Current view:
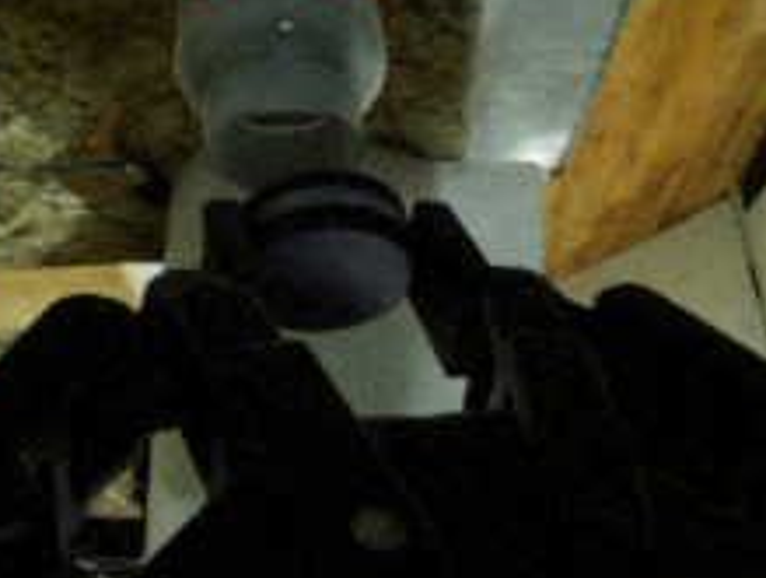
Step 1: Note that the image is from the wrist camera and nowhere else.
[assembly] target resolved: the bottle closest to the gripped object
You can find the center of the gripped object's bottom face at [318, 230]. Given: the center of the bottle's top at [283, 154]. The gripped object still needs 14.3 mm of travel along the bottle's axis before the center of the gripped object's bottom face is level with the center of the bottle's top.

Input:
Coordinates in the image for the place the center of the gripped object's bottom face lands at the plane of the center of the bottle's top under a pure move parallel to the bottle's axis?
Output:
[316, 176]
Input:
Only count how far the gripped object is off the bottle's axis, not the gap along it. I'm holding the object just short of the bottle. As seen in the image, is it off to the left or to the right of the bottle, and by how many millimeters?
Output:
To the right, 7.2 mm
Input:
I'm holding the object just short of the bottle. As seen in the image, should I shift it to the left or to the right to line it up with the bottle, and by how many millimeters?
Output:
To the left, 7.2 mm
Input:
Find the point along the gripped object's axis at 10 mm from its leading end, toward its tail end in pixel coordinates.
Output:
[323, 266]
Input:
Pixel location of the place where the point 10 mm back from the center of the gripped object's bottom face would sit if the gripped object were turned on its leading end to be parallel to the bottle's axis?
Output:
[320, 271]
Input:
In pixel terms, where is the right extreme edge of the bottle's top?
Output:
[365, 151]
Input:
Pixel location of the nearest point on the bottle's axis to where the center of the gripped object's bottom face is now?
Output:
[284, 209]
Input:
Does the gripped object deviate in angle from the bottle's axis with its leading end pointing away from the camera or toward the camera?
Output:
away
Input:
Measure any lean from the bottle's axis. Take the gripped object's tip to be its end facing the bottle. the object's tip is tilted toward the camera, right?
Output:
no
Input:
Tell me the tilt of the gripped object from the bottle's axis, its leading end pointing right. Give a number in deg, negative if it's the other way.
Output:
-4
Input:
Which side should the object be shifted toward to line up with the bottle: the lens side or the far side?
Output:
the lens side
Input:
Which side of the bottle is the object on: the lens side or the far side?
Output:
the far side
